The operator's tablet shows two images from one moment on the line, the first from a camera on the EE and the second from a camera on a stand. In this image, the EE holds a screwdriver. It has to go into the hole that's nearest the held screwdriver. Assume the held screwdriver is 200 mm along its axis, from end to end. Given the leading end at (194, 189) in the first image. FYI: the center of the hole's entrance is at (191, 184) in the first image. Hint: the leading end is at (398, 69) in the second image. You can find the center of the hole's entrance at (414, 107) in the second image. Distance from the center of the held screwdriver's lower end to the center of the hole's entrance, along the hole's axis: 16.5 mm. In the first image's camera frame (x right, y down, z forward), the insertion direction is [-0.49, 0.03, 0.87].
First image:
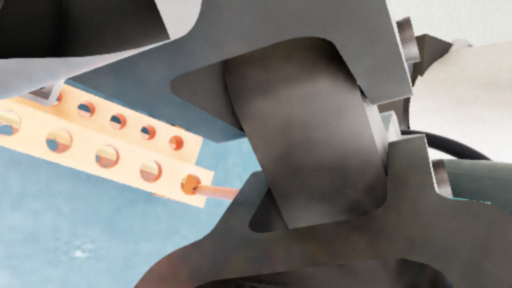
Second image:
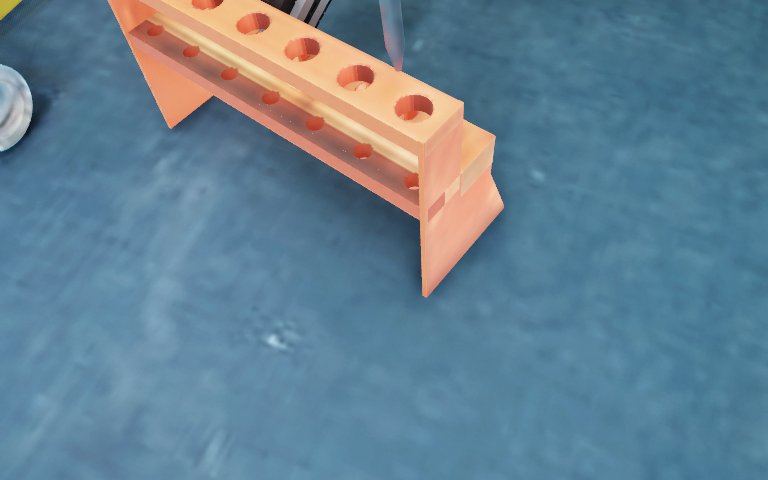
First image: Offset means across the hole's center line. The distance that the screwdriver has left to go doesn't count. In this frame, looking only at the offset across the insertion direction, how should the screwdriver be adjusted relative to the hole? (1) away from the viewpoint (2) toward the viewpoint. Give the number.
1

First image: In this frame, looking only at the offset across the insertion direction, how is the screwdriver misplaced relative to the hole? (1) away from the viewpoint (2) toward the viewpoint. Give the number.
2

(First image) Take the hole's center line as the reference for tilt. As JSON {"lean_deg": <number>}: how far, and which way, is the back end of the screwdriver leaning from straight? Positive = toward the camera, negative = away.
{"lean_deg": 4}

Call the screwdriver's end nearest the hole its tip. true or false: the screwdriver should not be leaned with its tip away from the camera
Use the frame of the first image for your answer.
true

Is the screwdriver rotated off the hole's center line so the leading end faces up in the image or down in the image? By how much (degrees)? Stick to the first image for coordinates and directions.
0°

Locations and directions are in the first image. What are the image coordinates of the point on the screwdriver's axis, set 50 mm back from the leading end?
(228, 194)

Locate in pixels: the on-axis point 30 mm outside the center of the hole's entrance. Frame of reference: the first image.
(211, 187)

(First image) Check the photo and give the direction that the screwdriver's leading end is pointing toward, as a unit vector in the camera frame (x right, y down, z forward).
[-0.43, 0.04, 0.90]

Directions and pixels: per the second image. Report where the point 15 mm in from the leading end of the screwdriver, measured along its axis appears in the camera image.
(393, 28)

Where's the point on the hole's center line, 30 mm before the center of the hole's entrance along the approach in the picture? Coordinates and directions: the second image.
(411, 32)

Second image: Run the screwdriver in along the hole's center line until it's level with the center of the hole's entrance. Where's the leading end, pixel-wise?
(400, 108)

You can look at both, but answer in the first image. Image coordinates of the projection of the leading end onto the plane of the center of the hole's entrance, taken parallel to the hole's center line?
(184, 187)

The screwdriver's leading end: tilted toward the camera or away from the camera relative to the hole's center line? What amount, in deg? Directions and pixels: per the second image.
Toward, 2°

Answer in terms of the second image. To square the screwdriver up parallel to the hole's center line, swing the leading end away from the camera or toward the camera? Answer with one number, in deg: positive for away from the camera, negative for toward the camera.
2
